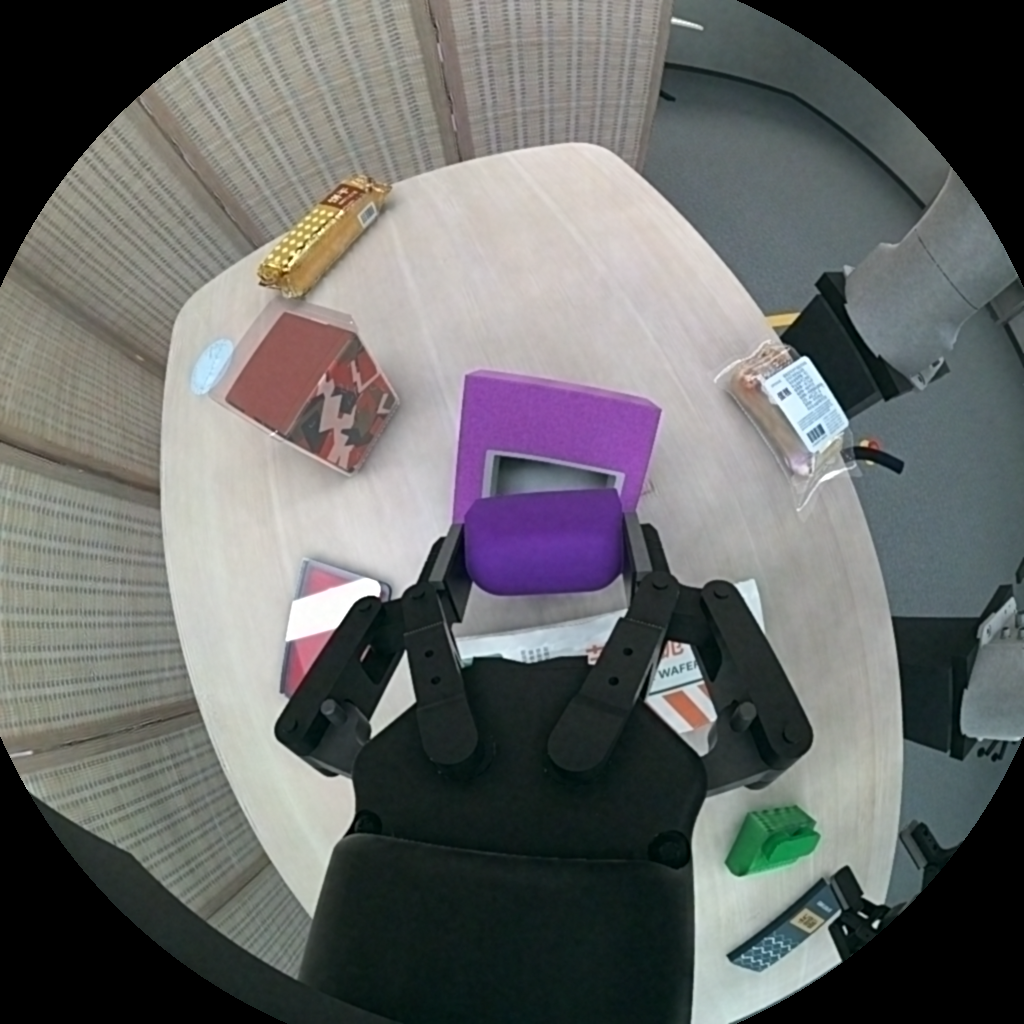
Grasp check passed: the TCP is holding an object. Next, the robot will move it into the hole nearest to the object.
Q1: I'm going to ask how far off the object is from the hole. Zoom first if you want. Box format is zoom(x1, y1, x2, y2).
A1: zoom(470, 410, 680, 620)
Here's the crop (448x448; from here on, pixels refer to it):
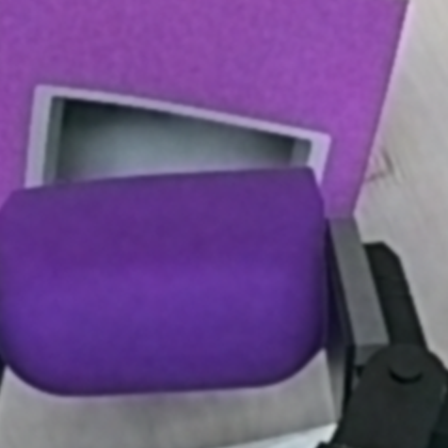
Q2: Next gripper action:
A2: Tilt the object's tail end 2° away from the camera, pivoting on its leading end. Twist it 15° clockwise, as seen from its tail end. Then push it straight in.
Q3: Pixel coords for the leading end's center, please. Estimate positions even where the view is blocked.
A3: (166, 242)
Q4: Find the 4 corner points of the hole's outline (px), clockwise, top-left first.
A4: (51, 91), (315, 139), (283, 259), (36, 214)
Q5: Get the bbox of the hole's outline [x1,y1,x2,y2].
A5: [36, 91, 315, 259]
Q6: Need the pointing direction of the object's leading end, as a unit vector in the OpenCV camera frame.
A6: [0.14, -0.38, 0.91]
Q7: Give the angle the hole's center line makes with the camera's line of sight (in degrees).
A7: 22
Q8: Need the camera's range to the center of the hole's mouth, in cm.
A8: 20.5 cm
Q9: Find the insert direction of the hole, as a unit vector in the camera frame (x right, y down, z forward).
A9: [0.13, -0.42, 0.90]
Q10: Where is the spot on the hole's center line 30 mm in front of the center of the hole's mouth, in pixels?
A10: (166, 230)
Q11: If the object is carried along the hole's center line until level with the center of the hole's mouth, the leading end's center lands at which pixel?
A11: (173, 176)
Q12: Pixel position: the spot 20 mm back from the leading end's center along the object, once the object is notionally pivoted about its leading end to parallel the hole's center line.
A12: (161, 290)
